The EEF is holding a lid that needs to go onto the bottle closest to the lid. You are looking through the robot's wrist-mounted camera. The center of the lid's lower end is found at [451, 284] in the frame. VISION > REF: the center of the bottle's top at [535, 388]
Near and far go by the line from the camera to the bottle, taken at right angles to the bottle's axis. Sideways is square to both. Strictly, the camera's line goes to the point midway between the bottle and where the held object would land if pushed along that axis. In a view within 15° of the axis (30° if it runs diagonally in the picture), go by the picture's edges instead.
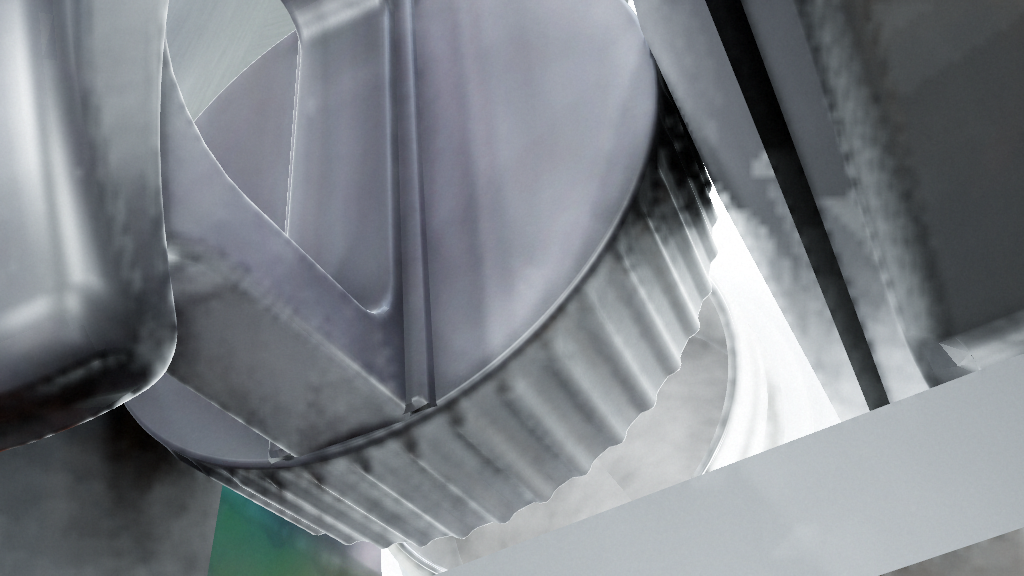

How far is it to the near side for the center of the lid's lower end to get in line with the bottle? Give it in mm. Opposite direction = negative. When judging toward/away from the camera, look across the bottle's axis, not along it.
3.7
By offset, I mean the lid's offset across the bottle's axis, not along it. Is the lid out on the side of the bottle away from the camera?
Yes
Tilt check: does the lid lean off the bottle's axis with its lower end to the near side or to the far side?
Far side
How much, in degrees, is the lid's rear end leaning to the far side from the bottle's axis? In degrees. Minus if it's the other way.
-2
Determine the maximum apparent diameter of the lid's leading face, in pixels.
554 px
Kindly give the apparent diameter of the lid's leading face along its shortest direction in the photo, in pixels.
390 px
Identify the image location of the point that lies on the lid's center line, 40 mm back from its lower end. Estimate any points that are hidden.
[251, 54]
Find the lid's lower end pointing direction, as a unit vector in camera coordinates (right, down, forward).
[0.43, 0.54, 0.72]
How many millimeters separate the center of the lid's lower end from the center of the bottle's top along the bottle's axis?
21.6 mm
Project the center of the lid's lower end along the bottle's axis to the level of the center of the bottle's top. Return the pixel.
[523, 371]
